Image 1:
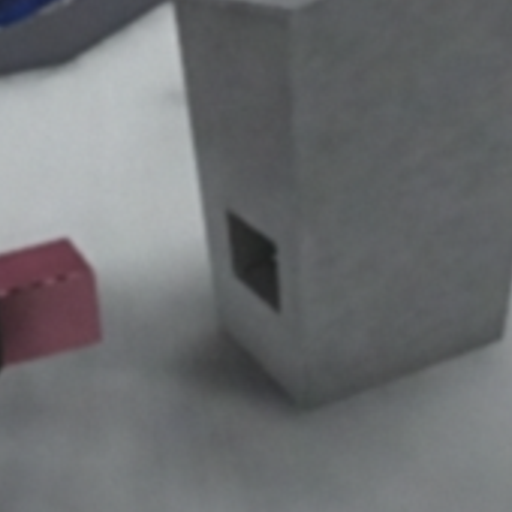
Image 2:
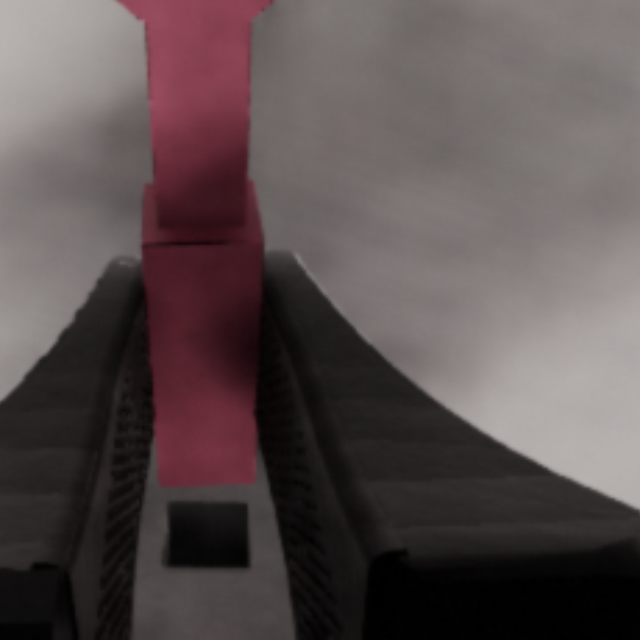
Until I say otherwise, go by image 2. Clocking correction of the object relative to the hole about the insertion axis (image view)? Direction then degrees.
CW 3 deg
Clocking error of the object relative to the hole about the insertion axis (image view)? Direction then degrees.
CCW 3 deg
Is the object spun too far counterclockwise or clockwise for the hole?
Counterclockwise
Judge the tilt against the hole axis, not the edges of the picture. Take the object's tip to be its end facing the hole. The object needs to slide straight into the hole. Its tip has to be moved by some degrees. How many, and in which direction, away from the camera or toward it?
9 degrees, toward the camera.
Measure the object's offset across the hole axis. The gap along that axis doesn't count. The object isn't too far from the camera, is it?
No, it isn't.
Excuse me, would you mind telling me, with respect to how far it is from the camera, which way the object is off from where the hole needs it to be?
Too near the camera
